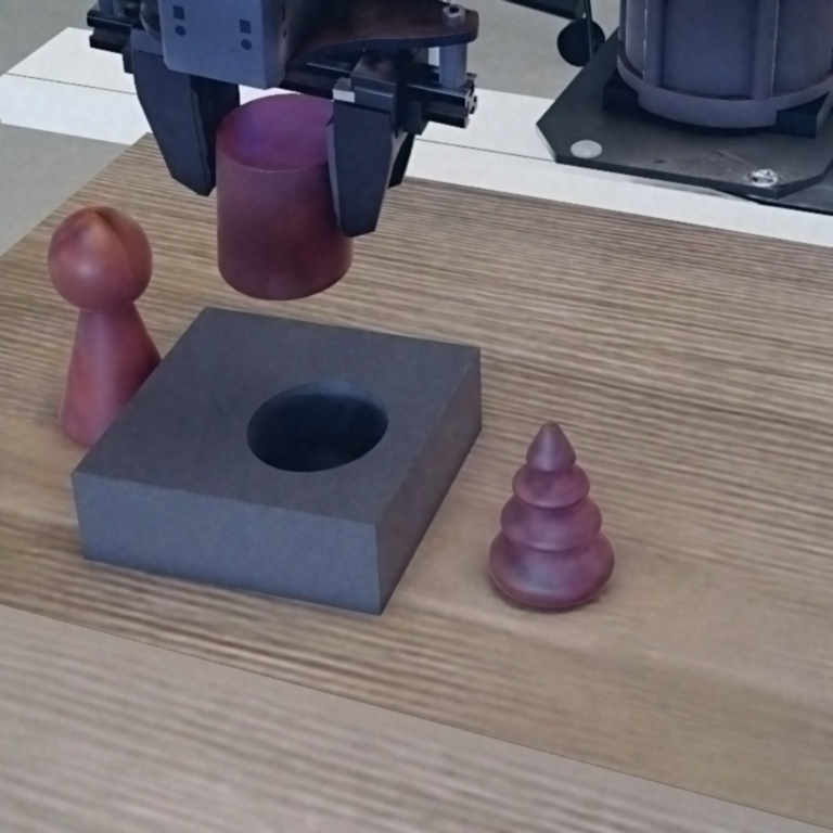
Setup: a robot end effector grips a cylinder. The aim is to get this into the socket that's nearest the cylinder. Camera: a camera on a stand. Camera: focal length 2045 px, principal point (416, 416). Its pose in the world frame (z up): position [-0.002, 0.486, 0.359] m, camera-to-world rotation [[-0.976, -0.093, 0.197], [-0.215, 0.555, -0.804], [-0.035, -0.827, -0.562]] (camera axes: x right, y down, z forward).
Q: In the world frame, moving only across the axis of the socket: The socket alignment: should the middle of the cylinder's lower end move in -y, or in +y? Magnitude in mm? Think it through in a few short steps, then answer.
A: Move right ≈ 5.3 mm, along [-0.95, -0.30, 0.00]
Move away from the camera ≈ 0.6 mm, along [0.30, -0.95, 0.00]
y: 5.3 × -0.3 + 0.6 × -0.95 = -2.2 mm
=> -y, 2.2 mm
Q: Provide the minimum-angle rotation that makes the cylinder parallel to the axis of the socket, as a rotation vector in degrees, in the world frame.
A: [2, 5, 0]
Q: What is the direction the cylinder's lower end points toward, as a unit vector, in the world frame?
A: [0.09, -0.03, -1.00]
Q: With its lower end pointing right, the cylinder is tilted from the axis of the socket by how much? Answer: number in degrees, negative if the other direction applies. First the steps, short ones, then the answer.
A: Lower end at (285, 259)
30 mm back along its center line: (287, 162)
If it were straight, that would be at (277, 159)
The difference has a component of 9.0 px right
At about 3.83 px/mm, that's 9.0 / 3.83 = 2.3 mm
Its upper end leans asin(2.3 / 30) = 4° that way, so its lower end points left
=> -4
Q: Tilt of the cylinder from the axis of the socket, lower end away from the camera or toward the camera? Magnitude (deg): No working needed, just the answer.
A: Away, 3 degrees
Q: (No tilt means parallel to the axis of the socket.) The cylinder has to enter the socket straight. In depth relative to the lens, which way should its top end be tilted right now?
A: Away from the lens
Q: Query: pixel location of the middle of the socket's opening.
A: (317, 424)
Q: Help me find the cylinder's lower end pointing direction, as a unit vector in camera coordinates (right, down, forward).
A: [-0.05, 0.79, 0.60]
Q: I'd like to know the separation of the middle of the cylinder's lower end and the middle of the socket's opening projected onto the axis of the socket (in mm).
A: 55.0 mm
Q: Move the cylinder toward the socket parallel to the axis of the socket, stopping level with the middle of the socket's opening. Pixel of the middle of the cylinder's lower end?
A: (299, 427)
